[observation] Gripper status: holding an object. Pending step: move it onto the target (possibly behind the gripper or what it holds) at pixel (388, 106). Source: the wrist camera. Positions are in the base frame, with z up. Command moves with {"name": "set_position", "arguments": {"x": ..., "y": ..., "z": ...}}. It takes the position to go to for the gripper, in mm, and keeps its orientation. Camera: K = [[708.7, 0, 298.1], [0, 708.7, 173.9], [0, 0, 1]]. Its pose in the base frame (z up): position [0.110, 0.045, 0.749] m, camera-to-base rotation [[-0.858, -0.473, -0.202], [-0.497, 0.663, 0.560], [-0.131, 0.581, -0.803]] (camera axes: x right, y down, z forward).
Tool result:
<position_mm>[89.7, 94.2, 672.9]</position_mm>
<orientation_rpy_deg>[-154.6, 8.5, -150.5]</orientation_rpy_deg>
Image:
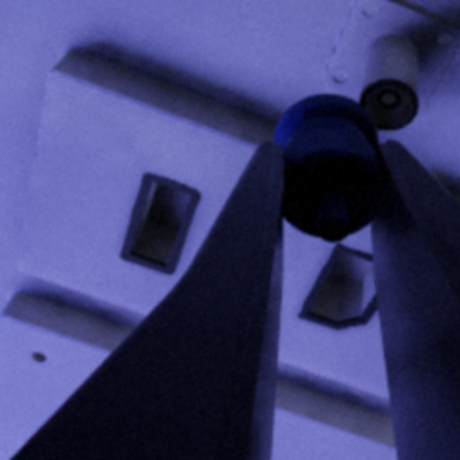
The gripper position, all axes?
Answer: [89.7, 94.2, 672.9]
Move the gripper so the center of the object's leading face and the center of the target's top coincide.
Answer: {"name": "set_position", "arguments": {"x": 84.3, "y": 86.7, "z": 669.5}}
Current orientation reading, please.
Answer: [-154.6, 8.5, -150.5]
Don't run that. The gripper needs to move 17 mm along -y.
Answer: {"name": "set_position", "arguments": {"x": 89.7, "y": 77.2, "z": 672.9}}
